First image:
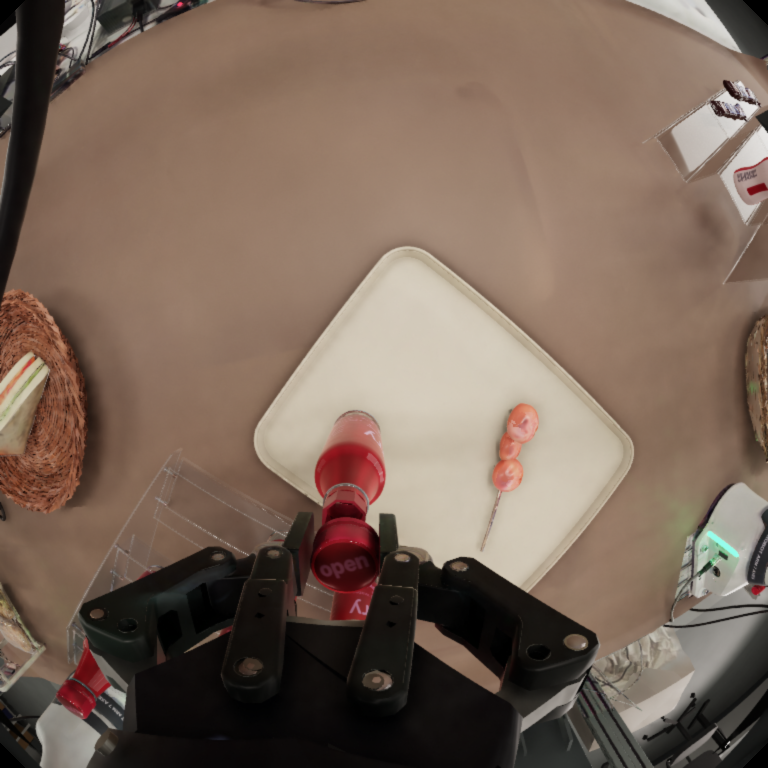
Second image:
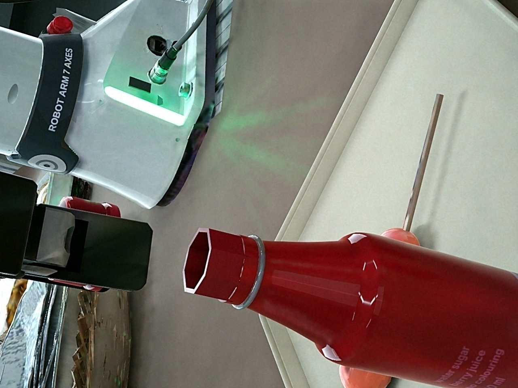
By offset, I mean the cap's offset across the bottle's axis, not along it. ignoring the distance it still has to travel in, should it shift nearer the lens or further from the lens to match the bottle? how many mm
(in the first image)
further from the lens, 3.0 mm

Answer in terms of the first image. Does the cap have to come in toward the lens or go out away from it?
out

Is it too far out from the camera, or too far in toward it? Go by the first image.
Too far in toward the camera, 3.0 mm.

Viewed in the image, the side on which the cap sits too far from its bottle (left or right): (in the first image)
Right

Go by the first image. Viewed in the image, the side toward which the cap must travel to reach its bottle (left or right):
Left

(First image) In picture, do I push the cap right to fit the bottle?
No
